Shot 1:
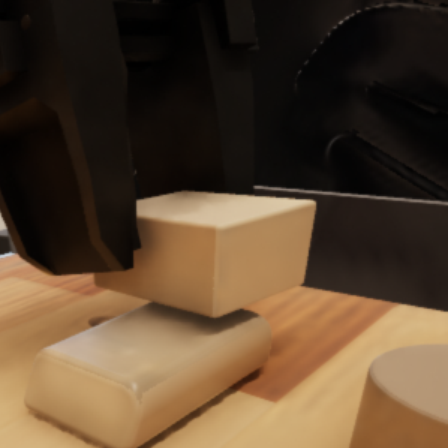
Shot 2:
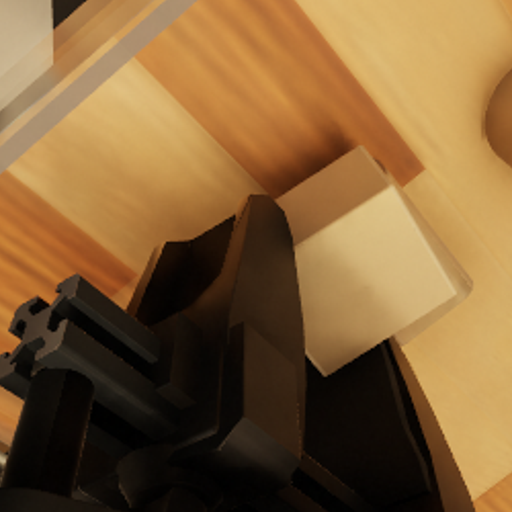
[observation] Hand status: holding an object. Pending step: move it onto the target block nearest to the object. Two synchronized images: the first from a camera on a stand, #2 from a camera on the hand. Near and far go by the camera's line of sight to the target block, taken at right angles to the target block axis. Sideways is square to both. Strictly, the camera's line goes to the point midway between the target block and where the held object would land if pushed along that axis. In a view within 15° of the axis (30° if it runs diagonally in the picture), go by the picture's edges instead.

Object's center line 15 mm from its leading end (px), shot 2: (353, 282)
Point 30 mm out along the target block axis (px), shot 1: (169, 151)
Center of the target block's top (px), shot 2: (394, 273)
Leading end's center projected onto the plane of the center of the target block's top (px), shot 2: (324, 230)
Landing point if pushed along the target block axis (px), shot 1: (193, 296)
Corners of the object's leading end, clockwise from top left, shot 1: (92, 286), (178, 261), (304, 285), (215, 320)
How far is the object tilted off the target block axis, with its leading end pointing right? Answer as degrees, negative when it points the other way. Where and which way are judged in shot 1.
1
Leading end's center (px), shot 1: (194, 286)
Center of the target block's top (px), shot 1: (156, 329)
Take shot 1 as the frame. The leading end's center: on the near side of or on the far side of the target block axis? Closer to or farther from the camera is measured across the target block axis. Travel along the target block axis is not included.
Far side
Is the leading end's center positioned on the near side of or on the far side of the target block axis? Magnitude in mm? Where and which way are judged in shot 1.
Far side, 19.7 mm
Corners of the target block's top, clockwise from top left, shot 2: (301, 247), (386, 180), (476, 295), (401, 352)
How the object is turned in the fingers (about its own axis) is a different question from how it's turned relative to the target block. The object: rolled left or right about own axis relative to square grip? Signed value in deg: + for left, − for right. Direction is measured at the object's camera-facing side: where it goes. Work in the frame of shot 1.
6
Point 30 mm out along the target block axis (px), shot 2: (463, 372)
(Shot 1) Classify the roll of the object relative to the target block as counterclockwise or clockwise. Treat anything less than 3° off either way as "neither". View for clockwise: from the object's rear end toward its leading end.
Clockwise
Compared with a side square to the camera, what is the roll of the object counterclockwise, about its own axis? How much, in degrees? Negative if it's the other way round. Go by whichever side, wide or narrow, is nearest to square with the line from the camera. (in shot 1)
-35
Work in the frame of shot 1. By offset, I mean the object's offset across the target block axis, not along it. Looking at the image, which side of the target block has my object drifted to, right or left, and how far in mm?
Right, 6.0 mm
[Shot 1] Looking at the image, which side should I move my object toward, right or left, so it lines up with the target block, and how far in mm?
Left, 6.0 mm
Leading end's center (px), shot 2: (328, 235)
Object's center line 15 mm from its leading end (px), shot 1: (200, 210)
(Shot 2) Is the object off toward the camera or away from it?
toward
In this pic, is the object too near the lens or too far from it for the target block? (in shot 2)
Too near
